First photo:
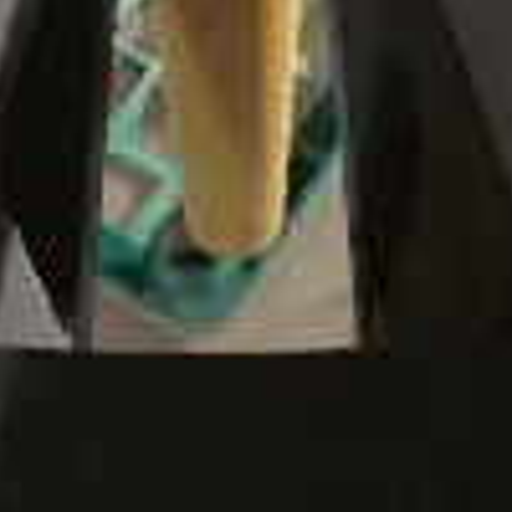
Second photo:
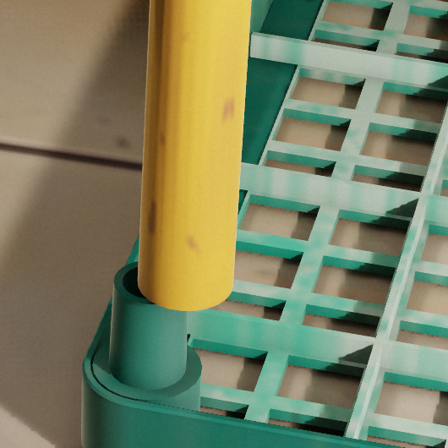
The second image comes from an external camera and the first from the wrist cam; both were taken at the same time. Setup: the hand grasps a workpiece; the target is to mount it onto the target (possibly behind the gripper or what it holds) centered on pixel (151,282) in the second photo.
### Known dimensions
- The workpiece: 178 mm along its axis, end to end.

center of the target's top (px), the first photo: (189, 241)
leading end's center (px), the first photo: (234, 217)
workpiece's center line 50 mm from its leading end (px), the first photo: (231, 137)
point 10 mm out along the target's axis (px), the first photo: (188, 229)
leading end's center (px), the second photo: (185, 283)
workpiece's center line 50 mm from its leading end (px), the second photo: (196, 74)
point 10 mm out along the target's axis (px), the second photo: (152, 242)
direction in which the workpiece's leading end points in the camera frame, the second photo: [-0.09, 0.84, 0.54]
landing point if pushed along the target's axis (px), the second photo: (184, 304)
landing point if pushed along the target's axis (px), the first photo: (233, 223)
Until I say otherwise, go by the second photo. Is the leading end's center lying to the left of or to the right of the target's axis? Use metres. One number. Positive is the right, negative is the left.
0.0070
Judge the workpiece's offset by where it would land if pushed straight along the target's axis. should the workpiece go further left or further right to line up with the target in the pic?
further left
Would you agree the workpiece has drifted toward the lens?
Yes
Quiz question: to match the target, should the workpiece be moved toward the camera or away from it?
Away from it
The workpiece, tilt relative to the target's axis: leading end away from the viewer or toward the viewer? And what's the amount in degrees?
toward, 1°
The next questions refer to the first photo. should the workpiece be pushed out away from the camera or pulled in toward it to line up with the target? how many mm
pulled in toward the camera, 3.8 mm
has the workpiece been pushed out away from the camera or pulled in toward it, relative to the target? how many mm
pushed out away from the camera, 3.8 mm
